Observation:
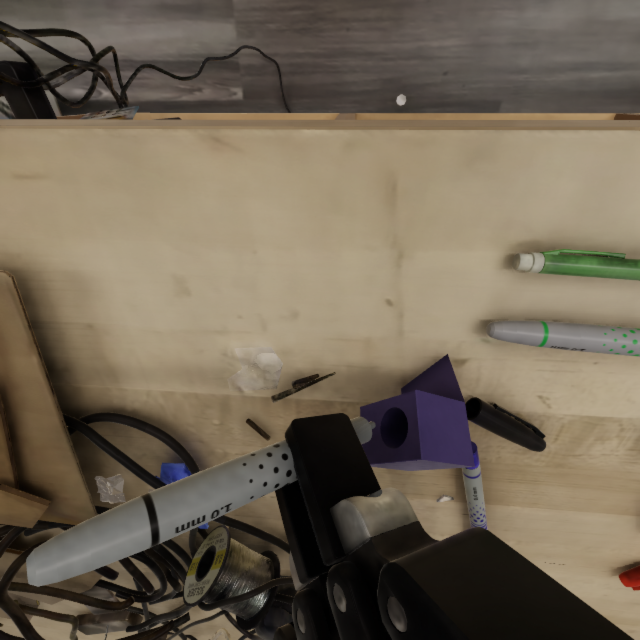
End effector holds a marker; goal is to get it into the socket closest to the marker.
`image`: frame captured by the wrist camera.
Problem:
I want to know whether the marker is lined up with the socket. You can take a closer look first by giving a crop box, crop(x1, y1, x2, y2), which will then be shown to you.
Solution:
crop(350, 380, 450, 480)
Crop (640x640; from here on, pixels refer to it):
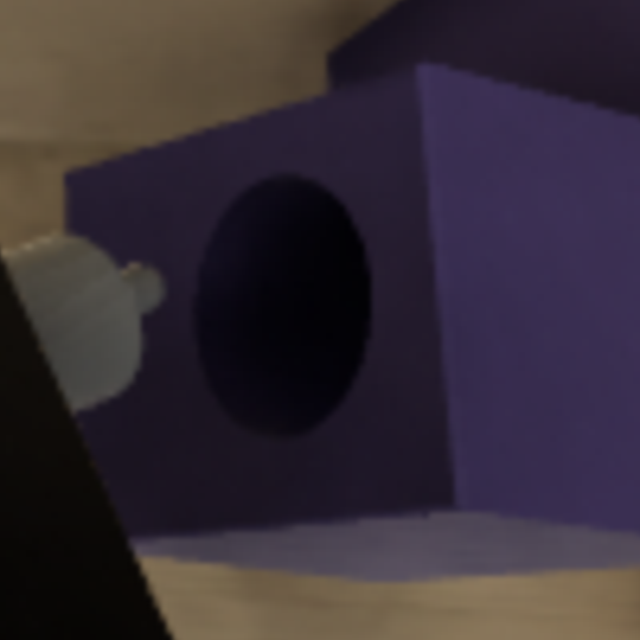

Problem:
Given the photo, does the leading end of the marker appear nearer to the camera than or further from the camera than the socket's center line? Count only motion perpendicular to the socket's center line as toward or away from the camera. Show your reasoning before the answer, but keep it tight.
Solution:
Leading end at (156, 282), socket at (278, 304)
Gap along the axis ≈ 8.7 mm
Pushed straight in, it lands at (265, 302)
Its miss has a component of 14.0 px further from the camera
Scale that way ≈ 11.15 px/mm
Offset = 14.0 / 11.15 = 1.3 mm
=> Further

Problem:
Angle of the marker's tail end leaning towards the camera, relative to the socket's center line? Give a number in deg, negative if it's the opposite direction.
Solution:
9

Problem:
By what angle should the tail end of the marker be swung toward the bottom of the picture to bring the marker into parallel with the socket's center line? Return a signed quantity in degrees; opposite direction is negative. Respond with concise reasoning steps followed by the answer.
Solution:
Leading end at (156, 282)
10 mm back along its center line: (40, 331)
If it were straight, that would be at (23, 258)
The difference has a component of 68.8 px toward the bottom of the picture
At about 17.92 px/mm, that's 68.8 / 17.92 = 3.8 mm
Its tail end leans asin(3.8 / 10) = 22° that way, so its leading end points toward the top of the picture
=> -22
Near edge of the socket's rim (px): (370, 321)
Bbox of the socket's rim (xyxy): [194, 175, 371, 439]
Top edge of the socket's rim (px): (294, 174)
